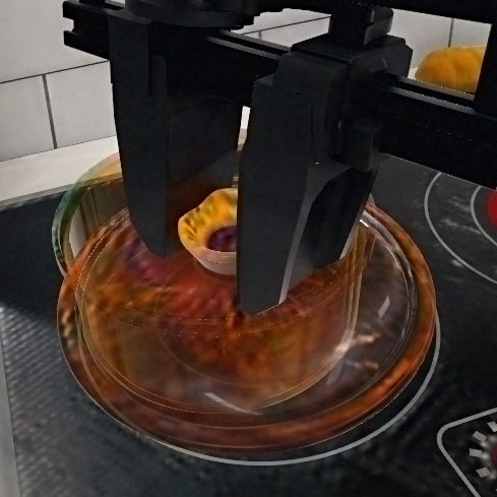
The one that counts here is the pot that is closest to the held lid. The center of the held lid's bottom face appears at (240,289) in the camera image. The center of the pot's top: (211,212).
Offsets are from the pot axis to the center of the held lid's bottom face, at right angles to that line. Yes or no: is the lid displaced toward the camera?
Yes
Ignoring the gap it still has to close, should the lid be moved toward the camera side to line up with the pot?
No
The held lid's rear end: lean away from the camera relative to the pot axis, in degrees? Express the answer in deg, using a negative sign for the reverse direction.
-3
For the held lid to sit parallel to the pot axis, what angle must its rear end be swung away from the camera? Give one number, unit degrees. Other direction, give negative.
3
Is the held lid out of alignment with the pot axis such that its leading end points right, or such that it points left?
right
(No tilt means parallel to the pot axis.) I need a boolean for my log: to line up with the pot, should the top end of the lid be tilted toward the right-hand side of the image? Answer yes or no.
yes
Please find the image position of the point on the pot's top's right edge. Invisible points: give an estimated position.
(367,203)
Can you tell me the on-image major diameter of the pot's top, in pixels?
310
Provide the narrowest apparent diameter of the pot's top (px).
189
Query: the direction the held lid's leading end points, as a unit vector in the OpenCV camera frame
[0.12, 0.81, 0.58]
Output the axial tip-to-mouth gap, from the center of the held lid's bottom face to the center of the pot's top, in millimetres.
5.5
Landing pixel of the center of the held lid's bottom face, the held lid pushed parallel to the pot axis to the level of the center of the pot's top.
(241,307)
